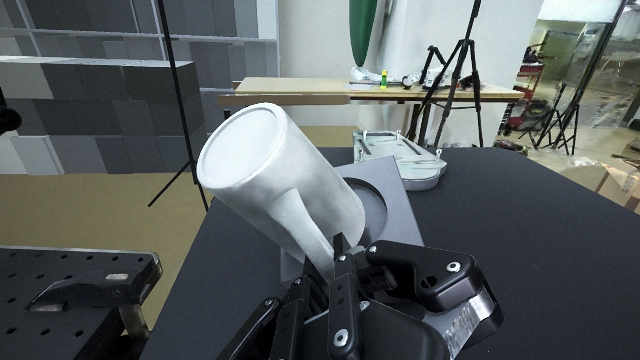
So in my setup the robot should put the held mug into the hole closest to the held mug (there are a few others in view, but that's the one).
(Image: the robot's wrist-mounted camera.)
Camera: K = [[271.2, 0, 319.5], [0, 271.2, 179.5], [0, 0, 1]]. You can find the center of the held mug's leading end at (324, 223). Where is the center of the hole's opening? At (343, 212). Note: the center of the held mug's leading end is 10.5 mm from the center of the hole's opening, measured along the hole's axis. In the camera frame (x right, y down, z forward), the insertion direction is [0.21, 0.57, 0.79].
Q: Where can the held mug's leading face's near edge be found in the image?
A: (336, 263)

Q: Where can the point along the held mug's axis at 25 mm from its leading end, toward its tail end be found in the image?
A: (312, 212)

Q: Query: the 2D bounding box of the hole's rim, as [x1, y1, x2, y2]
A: [301, 177, 387, 254]

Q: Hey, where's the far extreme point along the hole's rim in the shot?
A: (330, 180)

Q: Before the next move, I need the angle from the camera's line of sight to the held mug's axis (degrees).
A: 36

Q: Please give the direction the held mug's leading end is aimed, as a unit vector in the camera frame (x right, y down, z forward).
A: [0.44, 0.52, 0.73]

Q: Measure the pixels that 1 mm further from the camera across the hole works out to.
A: 0.9

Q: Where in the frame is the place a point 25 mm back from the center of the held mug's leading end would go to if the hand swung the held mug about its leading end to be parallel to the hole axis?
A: (318, 210)

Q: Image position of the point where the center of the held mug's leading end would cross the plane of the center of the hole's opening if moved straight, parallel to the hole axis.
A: (326, 228)

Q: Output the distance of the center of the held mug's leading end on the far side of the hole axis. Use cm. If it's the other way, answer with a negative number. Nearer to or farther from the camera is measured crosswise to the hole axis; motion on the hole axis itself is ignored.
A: -0.97

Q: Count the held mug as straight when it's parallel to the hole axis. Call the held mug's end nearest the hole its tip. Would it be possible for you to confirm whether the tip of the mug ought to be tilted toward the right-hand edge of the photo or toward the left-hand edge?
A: It ought to be tilted toward the left-hand edge.

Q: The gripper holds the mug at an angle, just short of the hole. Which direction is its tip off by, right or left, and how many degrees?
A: Right, 13 degrees

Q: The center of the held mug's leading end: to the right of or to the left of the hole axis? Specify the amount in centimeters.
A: 2.16 cm left
